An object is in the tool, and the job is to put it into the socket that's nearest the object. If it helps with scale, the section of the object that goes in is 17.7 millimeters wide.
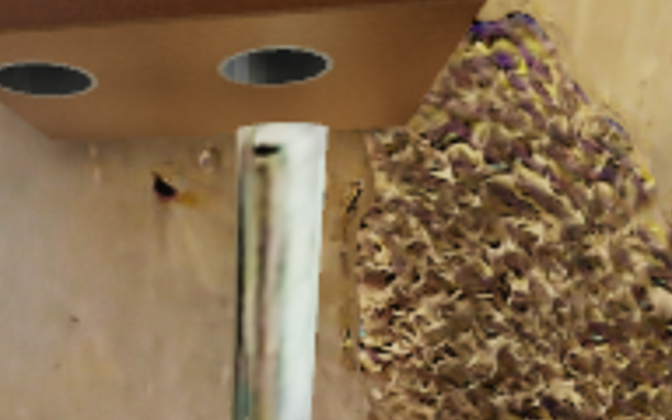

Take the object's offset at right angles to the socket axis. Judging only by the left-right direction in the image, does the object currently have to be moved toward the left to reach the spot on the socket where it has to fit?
Yes
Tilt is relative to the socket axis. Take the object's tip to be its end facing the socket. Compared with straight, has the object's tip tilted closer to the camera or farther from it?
Closer to the camera.
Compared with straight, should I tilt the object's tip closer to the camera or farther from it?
Farther from the camera.
